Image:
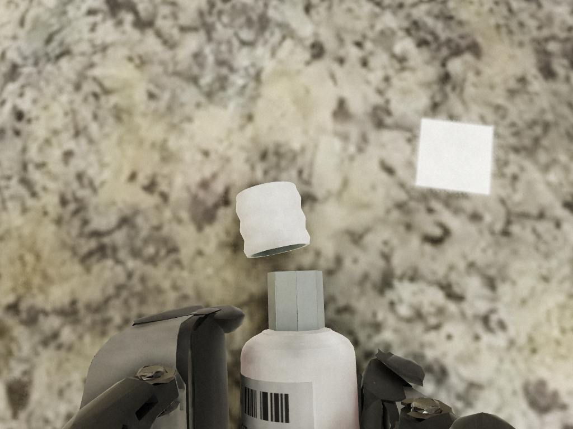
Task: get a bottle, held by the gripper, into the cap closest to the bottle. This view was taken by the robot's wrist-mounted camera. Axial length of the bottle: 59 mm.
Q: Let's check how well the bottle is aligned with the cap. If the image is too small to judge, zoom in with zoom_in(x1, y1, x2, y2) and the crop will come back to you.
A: zoom_in(130, 119, 440, 429)
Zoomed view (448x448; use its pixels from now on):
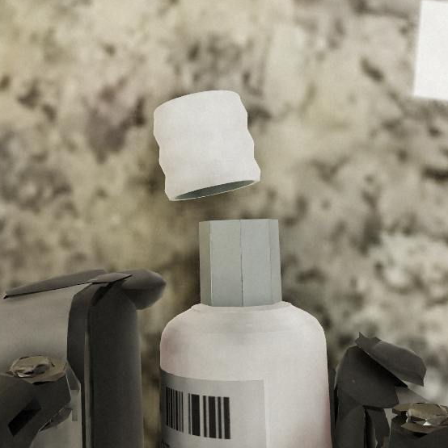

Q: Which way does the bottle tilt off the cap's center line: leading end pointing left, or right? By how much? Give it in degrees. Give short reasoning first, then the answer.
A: Leading end at (238, 220)
30 mm back along its center line: (243, 376)
If it were straight, that would be at (271, 372)
The difference has a component of 27.9 px left
At about 5.14 px/mm, that's 27.9 / 5.14 = 5.4 mm
Its tail end leans asin(5.4 / 30) = 10° that way, so its leading end points right
So: Right, 10 deg

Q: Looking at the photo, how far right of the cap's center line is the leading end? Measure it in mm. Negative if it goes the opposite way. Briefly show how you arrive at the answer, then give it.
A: Leading end at (238, 220), cap at (214, 190)
Gap along the axis ≈ 7.6 mm
Pushed straight in, it lands at (230, 184)
Its miss has a component of 16.6 px right
Scale that way ≈ 4.75 px/mm
Offset = 16.6 / 4.75 = 3.5 mm
So: +3.5

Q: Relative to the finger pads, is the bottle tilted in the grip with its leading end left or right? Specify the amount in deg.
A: Right, 1 deg
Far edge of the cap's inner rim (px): (216, 193)
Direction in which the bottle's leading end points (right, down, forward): [-0.03, -0.98, 0.18]
